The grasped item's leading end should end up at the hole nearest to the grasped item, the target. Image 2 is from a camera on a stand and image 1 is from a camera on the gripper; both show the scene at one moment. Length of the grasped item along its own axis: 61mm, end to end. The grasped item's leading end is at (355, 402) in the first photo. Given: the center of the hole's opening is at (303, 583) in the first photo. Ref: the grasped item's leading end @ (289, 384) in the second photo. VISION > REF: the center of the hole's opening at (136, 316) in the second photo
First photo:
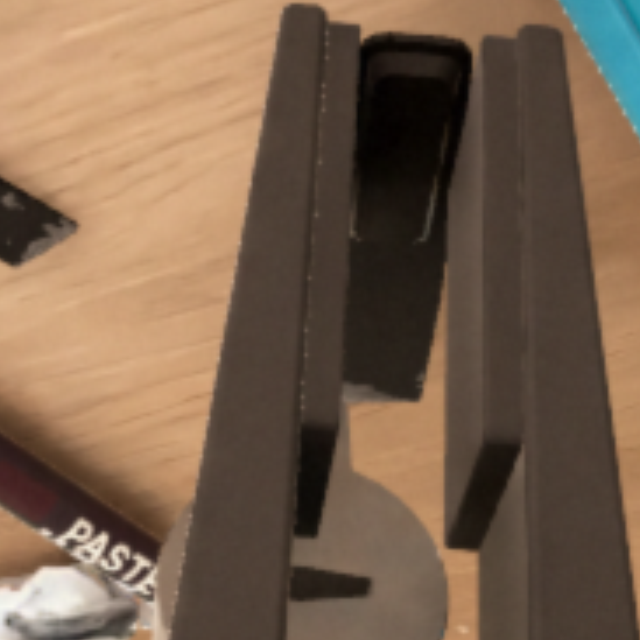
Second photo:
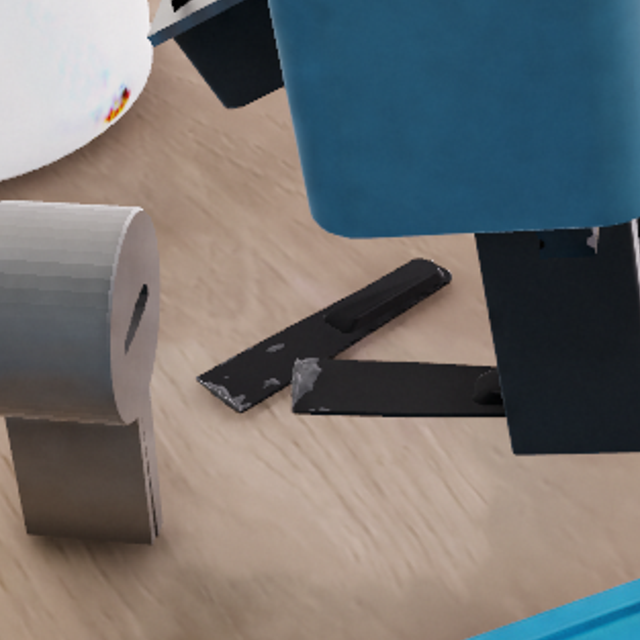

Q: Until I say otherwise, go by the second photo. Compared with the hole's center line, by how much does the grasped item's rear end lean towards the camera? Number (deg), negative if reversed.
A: 1
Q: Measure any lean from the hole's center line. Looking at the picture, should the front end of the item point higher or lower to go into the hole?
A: higher
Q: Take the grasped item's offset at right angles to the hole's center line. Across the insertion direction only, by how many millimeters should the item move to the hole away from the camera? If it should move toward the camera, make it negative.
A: -3 mm
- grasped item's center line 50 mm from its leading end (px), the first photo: (407, 123)
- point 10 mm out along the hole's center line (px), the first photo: (310, 544)
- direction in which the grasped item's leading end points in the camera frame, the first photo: [-0.06, 0.63, 0.78]
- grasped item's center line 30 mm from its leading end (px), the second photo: (465, 388)
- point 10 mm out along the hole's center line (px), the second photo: (193, 320)
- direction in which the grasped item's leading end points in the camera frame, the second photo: [-0.97, -0.02, 0.26]
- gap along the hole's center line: 27 mm
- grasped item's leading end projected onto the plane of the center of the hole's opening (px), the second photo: (136, 373)
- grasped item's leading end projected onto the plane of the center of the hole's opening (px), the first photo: (332, 518)
